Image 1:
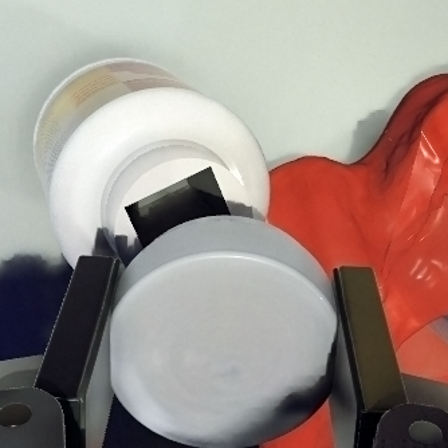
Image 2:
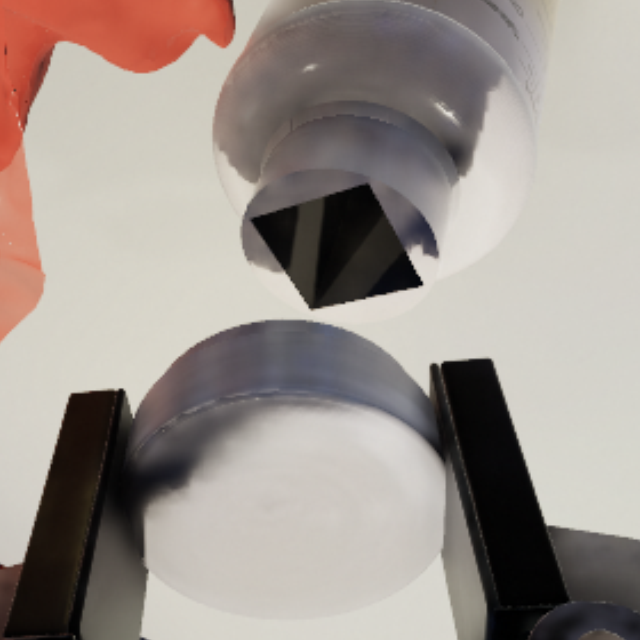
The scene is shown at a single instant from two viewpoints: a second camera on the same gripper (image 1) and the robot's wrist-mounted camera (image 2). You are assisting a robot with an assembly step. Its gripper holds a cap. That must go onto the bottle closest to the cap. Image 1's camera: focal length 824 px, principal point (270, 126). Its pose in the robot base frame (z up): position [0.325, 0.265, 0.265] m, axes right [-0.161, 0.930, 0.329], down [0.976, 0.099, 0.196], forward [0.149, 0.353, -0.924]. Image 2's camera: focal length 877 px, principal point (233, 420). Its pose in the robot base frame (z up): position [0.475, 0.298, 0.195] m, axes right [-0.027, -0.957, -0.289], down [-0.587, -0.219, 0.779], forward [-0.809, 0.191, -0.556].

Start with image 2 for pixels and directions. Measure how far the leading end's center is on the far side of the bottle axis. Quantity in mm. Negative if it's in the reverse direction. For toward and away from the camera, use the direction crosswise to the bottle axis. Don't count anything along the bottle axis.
-2.6
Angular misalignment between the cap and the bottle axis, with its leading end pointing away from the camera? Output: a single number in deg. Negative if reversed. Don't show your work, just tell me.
16
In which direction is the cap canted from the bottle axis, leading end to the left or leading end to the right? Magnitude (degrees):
left, 12 degrees
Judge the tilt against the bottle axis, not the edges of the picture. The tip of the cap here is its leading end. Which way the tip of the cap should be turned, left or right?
It should be turned to the right.
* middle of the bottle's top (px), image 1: (185, 226)
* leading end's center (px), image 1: (224, 303)
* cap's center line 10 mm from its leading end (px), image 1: (224, 337)
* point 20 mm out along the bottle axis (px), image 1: (208, 257)
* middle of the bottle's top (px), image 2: (337, 252)
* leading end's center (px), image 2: (284, 433)
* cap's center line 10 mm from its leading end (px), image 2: (284, 487)
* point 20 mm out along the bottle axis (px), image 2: (306, 345)
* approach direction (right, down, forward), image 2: [0.29, -0.78, 0.56]
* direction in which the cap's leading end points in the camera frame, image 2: [0.04, -0.66, 0.75]
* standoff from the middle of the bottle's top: 37.6 mm
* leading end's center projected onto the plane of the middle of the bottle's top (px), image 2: (346, 242)
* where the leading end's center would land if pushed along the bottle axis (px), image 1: (178, 236)
